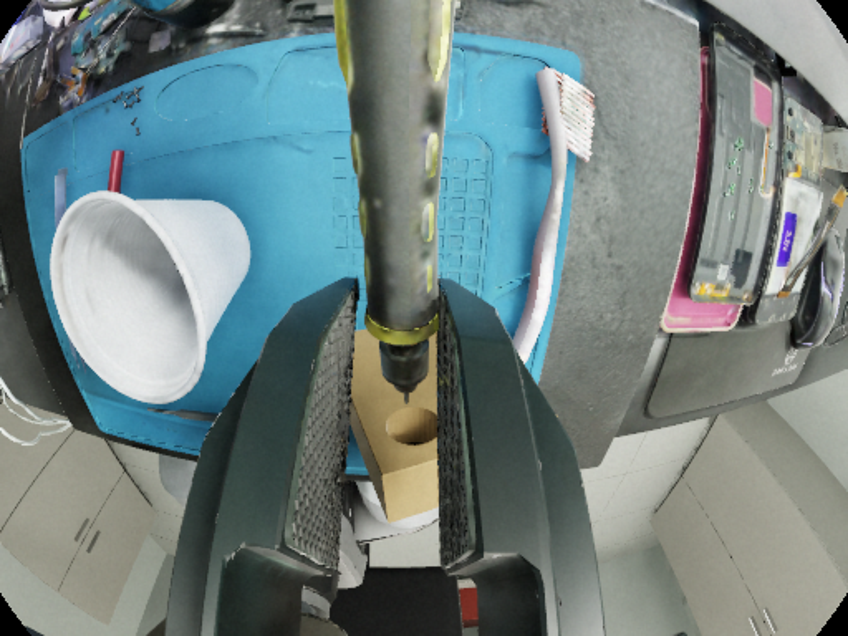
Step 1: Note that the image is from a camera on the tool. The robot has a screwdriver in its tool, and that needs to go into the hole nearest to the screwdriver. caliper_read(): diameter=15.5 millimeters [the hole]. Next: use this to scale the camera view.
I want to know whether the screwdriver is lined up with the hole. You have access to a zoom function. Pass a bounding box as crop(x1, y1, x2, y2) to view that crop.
crop(270, 220, 560, 510)
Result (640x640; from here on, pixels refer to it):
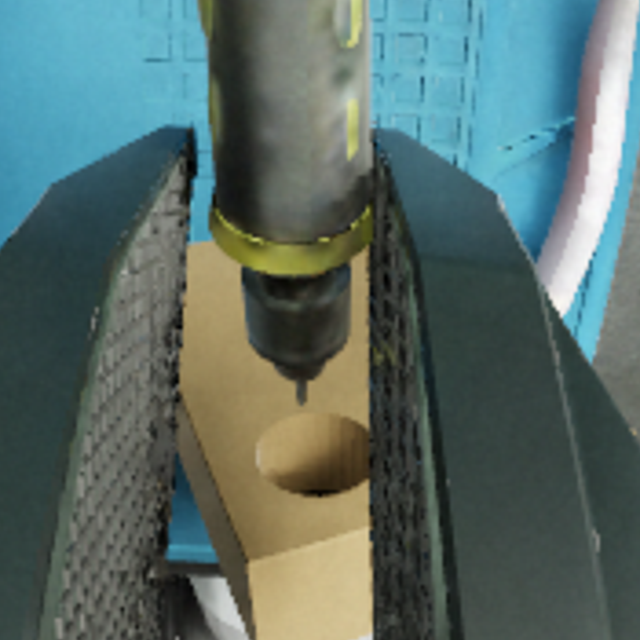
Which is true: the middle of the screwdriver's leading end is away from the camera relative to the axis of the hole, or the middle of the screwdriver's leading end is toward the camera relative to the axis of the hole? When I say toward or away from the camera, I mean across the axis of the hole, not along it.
toward
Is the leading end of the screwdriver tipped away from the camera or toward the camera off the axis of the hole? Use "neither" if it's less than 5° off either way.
away
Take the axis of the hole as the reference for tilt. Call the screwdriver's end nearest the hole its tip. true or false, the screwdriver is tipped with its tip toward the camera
false
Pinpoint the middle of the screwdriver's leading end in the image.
(301,403)
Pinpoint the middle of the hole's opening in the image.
(317,452)
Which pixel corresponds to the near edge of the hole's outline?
(319,497)
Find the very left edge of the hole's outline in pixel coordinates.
(255,453)
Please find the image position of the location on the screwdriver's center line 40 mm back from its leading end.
(289,94)
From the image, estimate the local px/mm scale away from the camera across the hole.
5.5
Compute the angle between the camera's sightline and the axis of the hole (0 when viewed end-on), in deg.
46°
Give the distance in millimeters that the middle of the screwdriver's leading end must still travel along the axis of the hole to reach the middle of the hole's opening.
10 mm
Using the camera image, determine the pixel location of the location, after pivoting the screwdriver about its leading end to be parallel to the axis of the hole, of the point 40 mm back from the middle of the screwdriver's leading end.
(293,51)
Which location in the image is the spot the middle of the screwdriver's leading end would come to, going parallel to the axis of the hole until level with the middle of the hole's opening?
(304,468)
